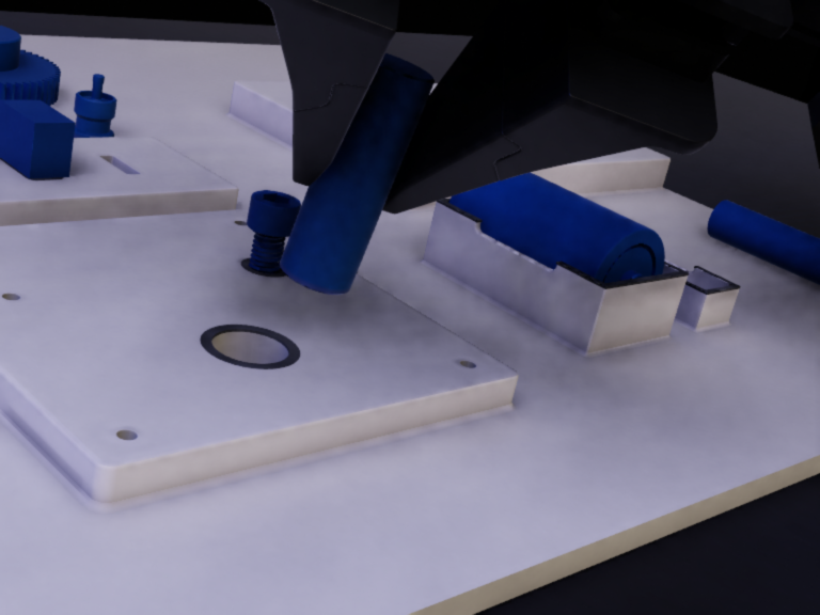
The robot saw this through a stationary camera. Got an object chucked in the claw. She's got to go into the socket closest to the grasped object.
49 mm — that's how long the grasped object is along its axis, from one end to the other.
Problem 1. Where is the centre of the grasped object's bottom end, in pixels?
(314, 277)
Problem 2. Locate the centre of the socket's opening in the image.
(250, 345)
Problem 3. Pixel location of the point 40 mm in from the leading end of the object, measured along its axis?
(382, 106)
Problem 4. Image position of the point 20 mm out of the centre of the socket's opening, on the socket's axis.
(265, 262)
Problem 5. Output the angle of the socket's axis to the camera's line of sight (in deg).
65°
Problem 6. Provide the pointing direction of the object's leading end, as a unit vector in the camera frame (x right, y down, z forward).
[-0.37, 0.87, 0.33]
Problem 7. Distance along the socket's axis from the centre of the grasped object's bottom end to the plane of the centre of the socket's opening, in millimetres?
18.8 mm
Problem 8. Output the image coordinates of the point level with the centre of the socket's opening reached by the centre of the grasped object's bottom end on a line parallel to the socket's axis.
(298, 356)
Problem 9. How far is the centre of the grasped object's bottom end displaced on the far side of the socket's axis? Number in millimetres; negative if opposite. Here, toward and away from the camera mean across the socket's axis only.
-0.7
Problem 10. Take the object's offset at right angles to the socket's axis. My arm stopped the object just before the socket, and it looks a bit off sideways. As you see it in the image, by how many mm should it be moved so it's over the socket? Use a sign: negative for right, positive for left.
+10.8 mm
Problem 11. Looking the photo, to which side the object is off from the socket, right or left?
Right
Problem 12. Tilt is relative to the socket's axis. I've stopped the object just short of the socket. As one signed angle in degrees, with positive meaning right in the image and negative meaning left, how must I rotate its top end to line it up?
-10°
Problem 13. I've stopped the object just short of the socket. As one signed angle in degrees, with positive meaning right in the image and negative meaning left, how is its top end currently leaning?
10°
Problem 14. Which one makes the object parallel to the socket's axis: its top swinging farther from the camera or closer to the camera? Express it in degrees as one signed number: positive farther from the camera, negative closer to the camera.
-1
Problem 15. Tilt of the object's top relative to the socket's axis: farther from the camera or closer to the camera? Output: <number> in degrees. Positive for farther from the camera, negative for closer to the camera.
1
